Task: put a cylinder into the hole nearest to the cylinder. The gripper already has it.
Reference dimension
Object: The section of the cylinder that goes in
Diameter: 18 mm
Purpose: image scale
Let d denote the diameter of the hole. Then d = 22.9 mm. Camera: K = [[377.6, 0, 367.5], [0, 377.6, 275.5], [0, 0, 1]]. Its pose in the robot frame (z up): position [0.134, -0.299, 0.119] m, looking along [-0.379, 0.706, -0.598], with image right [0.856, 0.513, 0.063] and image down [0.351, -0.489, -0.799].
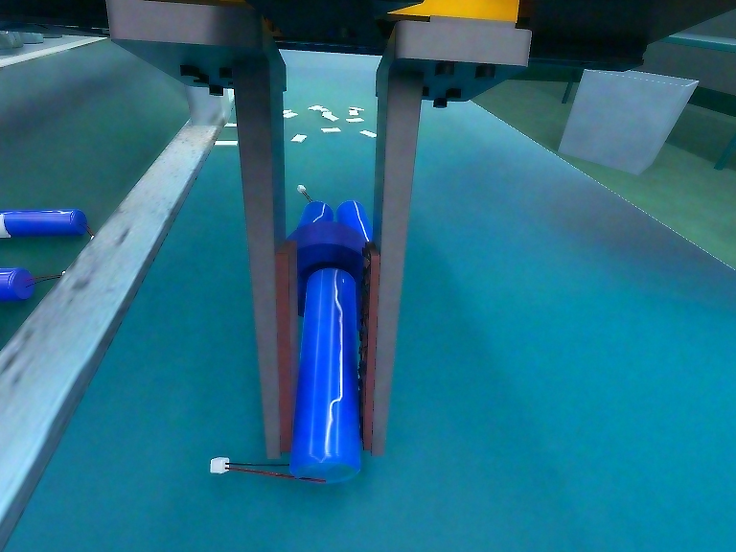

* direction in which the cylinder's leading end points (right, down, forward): [-0.04, -0.71, 0.70]
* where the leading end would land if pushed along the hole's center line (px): [331, 279]
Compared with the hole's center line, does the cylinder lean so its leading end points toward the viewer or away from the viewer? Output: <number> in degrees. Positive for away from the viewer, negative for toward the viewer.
-8
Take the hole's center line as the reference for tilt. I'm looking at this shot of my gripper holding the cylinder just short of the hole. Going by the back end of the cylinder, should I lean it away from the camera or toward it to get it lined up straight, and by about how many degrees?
Toward the camera, 8°
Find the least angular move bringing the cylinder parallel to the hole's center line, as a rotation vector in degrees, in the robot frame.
[-7, -5, 1]
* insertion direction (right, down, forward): [-0.07, -0.60, 0.80]
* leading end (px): [331, 283]
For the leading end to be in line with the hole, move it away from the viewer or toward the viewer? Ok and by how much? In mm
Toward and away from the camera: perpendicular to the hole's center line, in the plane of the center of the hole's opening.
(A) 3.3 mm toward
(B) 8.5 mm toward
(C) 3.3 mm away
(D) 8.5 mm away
C
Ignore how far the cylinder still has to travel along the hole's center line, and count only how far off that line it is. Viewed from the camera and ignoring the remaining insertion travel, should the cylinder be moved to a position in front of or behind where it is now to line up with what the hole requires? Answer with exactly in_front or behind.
behind
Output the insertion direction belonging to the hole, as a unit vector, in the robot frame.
[-0.57, 0.82, 0.00]
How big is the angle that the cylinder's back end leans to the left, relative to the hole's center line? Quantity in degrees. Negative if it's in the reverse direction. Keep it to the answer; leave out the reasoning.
1
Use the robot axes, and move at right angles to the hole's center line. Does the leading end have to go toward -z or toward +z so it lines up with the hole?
-z
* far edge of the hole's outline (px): [326, 308]
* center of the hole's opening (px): [326, 285]
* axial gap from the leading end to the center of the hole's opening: 2.6 mm
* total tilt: 8°
